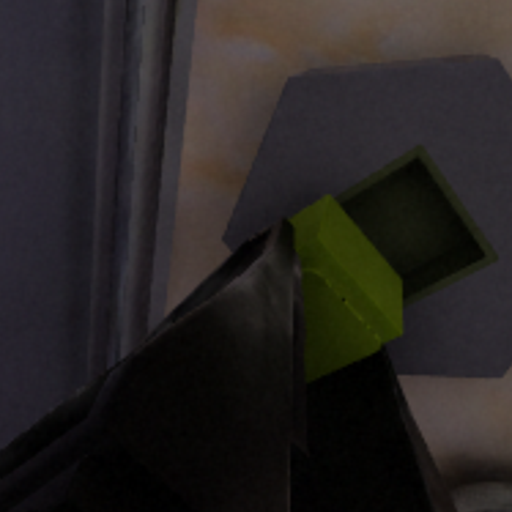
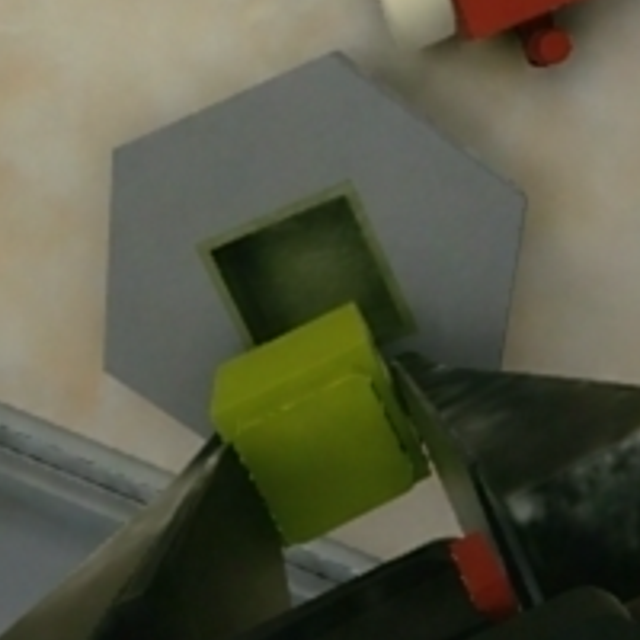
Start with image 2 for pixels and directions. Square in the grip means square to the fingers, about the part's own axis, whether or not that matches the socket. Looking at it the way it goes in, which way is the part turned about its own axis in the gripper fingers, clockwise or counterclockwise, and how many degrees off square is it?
2° counterclockwise
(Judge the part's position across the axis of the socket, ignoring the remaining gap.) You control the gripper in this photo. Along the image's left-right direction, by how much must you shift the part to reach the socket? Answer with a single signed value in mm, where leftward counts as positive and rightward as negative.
+7.3 mm
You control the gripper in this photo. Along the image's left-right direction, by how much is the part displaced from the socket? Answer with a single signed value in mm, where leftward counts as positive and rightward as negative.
-7.3 mm
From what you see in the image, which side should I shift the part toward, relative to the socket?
The left
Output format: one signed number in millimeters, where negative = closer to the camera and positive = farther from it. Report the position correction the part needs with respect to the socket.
-20.9
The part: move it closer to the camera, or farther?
Closer
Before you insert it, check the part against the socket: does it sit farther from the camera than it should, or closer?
Farther
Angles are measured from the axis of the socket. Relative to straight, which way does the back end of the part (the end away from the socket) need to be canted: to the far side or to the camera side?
Far side
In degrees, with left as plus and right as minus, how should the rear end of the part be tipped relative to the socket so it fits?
+9°
